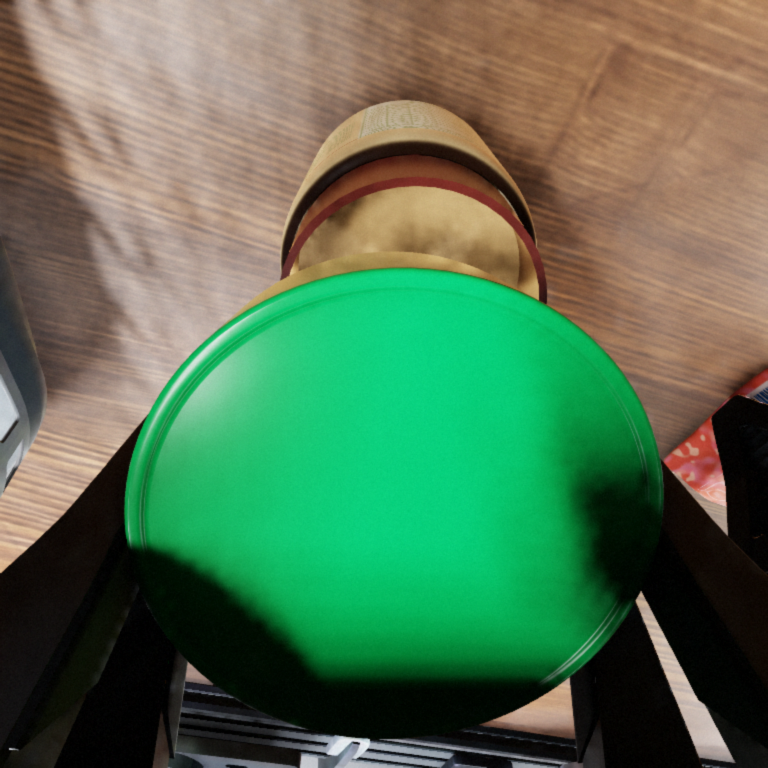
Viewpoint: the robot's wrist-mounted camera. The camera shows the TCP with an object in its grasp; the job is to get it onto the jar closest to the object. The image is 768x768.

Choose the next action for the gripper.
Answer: Swing the object's tail end 3° left and 18° to the far side, pivoting on its leading end. Shift the object 5.3 mm right and 3.7 mm to the near side. Then guide it straight on.

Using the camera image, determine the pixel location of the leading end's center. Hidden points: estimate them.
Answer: (390, 463)

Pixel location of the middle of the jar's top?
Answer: (411, 316)

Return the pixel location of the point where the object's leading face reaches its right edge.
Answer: (594, 448)

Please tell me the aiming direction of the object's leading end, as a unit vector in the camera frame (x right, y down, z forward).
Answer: [-0.04, -0.30, 0.95]

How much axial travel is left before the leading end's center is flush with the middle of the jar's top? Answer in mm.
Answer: 41.8 mm

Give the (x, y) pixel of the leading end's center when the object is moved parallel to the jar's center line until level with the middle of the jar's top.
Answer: (388, 332)

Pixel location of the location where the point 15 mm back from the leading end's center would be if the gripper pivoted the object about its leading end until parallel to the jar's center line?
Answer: (391, 542)

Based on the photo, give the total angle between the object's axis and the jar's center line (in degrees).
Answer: 18
